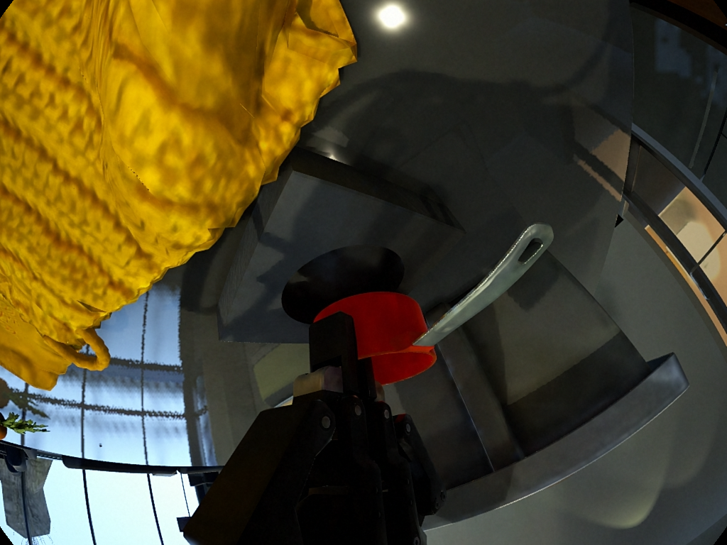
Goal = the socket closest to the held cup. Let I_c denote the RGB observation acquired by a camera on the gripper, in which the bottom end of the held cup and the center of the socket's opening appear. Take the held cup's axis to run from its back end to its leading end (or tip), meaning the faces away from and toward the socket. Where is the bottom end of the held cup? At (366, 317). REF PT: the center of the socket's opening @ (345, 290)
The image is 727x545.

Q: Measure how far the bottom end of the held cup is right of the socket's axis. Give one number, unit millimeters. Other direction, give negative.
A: 5.2
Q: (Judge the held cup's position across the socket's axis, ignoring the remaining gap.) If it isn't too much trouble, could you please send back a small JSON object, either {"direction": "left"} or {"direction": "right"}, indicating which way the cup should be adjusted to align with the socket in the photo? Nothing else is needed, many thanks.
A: {"direction": "left"}
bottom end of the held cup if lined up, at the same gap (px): (349, 301)
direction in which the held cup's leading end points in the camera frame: [-0.16, -0.81, 0.56]
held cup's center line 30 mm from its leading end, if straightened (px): (385, 365)
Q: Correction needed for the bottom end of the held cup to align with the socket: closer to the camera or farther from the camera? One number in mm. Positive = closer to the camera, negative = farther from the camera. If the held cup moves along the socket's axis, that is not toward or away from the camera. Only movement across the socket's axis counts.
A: 22.6
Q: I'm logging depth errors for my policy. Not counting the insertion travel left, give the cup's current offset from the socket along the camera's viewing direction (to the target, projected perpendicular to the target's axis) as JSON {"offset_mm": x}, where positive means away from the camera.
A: {"offset_mm": 22.6}
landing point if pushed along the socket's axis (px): (362, 307)
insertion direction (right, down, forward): [-0.32, -0.75, 0.58]
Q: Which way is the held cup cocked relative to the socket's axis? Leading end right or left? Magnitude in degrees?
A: right, 10°
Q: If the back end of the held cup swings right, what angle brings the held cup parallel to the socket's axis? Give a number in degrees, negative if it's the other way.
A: 10
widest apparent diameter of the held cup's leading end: 106 px
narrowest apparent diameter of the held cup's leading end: 46 px
